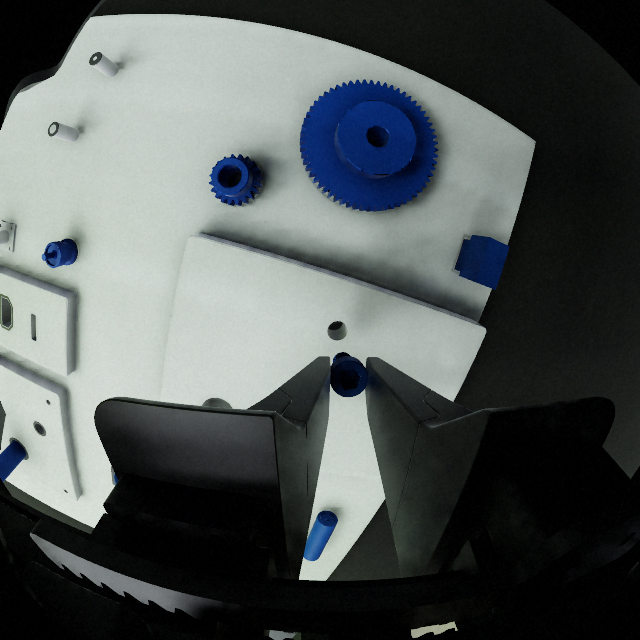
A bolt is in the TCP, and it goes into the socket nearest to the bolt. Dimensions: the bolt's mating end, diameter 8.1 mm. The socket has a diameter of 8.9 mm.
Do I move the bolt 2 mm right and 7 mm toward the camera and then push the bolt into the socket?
No. Swing the bolt's back end 13° away from the camera, pivoting on its leading end. Then make that move, and guide it straight in.

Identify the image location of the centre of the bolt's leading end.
(342, 361)

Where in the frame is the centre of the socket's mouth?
(337, 330)

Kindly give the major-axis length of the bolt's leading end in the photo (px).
20

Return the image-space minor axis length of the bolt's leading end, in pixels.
19

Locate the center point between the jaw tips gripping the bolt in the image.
(346, 371)

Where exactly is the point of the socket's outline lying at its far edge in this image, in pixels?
(340, 339)

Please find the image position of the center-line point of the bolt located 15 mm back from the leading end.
(345, 369)

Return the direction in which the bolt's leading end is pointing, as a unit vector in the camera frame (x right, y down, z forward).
[-0.01, -0.08, 1.00]

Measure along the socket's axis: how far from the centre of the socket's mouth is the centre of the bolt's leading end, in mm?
16 mm

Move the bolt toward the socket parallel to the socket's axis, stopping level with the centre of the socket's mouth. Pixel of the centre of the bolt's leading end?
(337, 346)

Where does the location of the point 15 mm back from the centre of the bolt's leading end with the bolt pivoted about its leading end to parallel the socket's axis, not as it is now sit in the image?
(348, 378)
